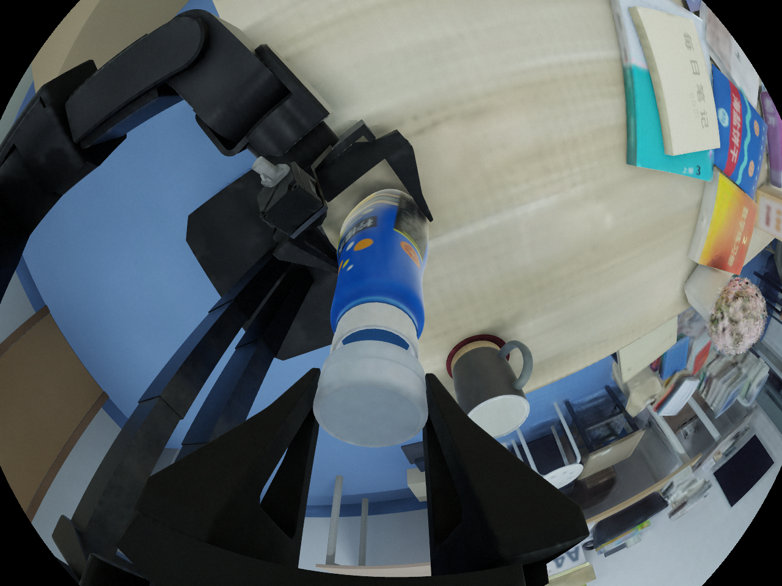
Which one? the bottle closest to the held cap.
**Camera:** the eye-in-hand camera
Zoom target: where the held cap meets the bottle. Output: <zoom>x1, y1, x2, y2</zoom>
<zoom>320, 310, 470, 460</zoom>
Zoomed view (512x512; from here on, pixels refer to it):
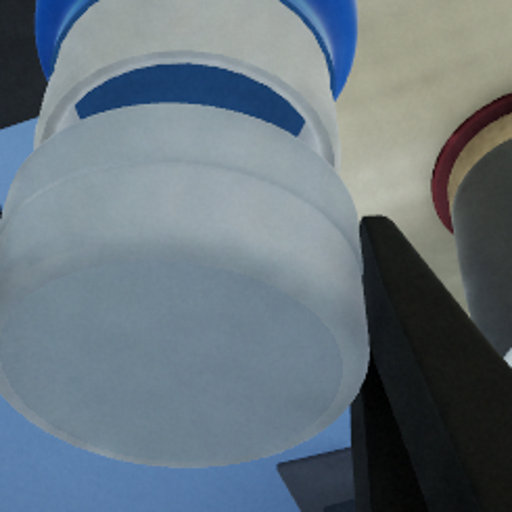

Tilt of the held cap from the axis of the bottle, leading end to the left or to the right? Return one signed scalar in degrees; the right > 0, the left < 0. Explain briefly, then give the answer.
Leading end at (180, 237)
20 mm back along its center line: (169, 374)
If it were straight, that would be at (172, 372)
The difference has a component of 2.2 px to the left
At about 9.89 px/mm, that's 2.2 / 9.89 = 0.2 mm
Its rear end leans asin(0.2 / 20) = 1° that way, so its leading end points to the right
Answer: +1

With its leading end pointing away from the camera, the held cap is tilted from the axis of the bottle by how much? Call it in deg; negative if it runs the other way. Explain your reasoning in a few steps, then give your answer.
Leading end at (180, 237)
20 mm back along its center line: (169, 374)
If it were straight, that would be at (172, 372)
The difference has a component of 2.1 px further from the camera
At about 5.79 px/mm, that's 2.1 / 5.79 = 0.4 mm
Its rear end leans asin(0.4 / 20) = 1° that way, so its leading end points nearer to the camera
Answer: -1

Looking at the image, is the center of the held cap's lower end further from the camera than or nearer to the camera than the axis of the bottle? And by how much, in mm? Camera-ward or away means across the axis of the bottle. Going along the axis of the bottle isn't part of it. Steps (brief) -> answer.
Leading end at (180, 237), bottle at (186, 172)
Gap along the axis ≈ 2.7 mm
Pushed straight on, it lands at (182, 221)
Its miss has a component of 49.1 px further from the camera
Scale that way ≈ 6.29 px/mm
Offset = 49.1 / 6.29 = 7.8 mm
Answer: 7.8 mm further

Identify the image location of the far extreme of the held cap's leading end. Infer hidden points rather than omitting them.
(174, 344)

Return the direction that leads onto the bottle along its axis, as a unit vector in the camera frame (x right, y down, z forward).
[0.00, -0.47, 0.88]

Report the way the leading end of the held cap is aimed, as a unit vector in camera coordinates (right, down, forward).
[0.01, -0.48, 0.88]
